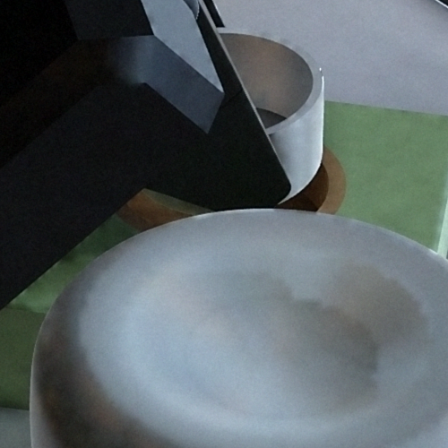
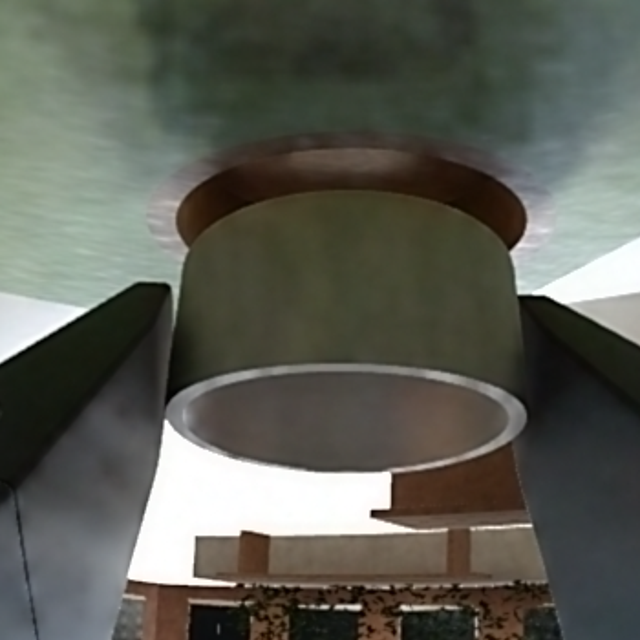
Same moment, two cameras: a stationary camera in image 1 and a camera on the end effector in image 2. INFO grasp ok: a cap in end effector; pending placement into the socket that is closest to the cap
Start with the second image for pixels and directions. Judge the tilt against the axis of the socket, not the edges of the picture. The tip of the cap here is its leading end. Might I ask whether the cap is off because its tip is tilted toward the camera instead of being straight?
No

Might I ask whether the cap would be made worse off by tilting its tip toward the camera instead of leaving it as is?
No

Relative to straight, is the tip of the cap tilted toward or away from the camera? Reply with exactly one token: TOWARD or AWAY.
AWAY
